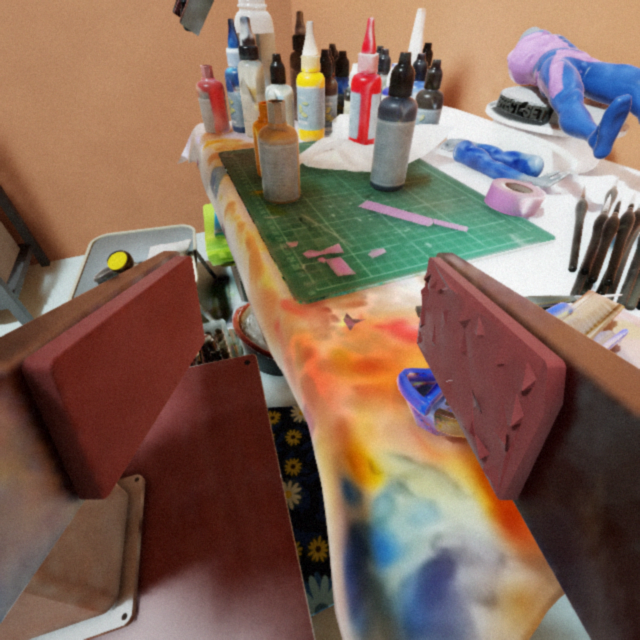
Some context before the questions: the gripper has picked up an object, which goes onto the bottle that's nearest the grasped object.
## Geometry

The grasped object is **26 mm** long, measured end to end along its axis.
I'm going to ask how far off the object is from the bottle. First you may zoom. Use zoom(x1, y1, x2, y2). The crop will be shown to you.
zoom(150, 0, 250, 100)
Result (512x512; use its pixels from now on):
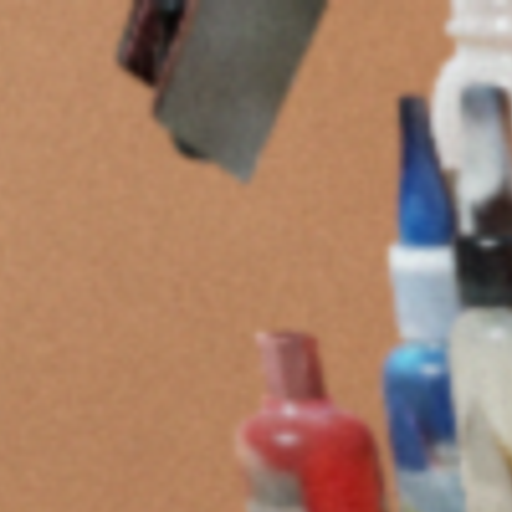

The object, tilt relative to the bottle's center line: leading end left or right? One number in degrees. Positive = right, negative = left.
+4

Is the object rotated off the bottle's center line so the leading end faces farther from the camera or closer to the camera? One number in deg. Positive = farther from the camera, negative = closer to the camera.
+19

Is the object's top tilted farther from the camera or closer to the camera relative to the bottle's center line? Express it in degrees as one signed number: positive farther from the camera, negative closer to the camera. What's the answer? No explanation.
-19

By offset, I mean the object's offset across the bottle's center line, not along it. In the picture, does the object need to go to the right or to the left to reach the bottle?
It needs to go to the right.
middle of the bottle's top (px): (286, 336)
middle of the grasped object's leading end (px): (215, 142)
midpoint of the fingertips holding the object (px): (183, 117)
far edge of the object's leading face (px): (210, 122)
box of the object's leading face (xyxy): [173, 121, 257, 163]
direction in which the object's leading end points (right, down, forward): [-0.02, 0.45, 0.89]
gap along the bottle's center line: 36.1 mm
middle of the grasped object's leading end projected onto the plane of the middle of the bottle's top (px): (252, 335)
